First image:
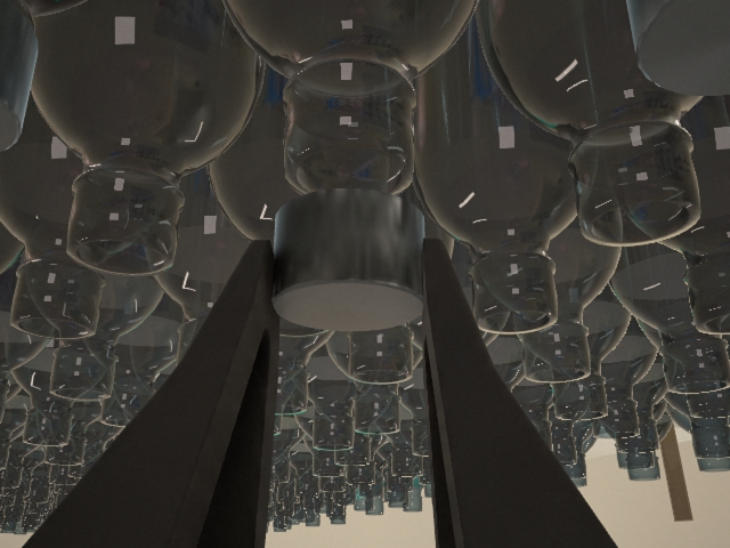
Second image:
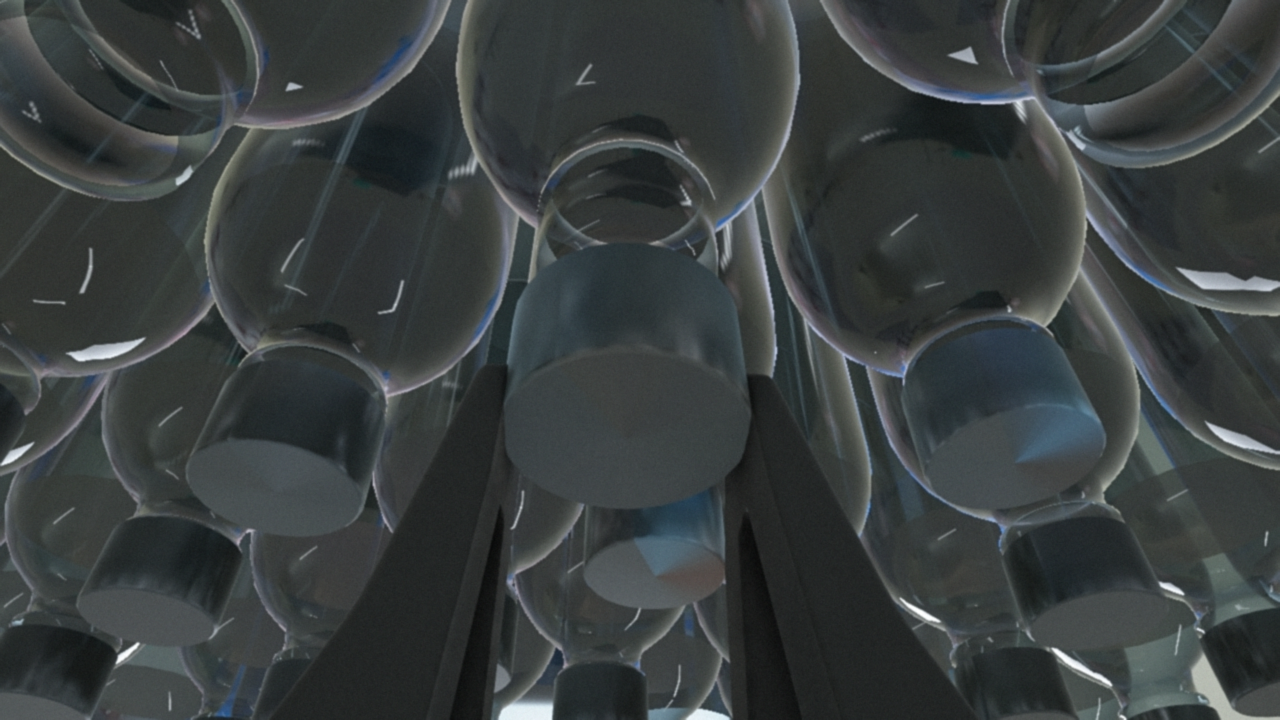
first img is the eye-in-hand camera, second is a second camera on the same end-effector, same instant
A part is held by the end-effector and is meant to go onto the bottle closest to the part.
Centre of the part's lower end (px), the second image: (626, 332)
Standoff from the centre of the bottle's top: 9.1 mm
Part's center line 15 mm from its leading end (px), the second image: (626, 425)
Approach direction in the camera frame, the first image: [0.00, -0.93, 0.38]
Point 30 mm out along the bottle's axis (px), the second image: (624, 479)
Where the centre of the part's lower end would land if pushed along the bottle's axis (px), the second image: (626, 285)

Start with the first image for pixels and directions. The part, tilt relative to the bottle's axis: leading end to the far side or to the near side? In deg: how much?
Near side, 1°

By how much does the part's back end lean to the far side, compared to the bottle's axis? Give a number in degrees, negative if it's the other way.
1
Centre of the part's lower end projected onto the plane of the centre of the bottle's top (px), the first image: (350, 181)

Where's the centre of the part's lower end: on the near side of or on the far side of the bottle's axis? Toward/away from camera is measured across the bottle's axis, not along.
Far side

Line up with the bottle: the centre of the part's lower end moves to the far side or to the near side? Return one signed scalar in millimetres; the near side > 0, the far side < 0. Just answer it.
1.8

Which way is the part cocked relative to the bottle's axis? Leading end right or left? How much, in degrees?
0°
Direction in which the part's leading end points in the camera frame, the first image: [0.00, -0.93, 0.37]
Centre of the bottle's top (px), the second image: (626, 295)
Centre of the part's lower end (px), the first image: (350, 223)
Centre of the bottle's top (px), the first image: (349, 176)
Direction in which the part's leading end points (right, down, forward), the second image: [-0.01, -0.71, 0.70]
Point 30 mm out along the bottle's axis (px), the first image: (348, 326)
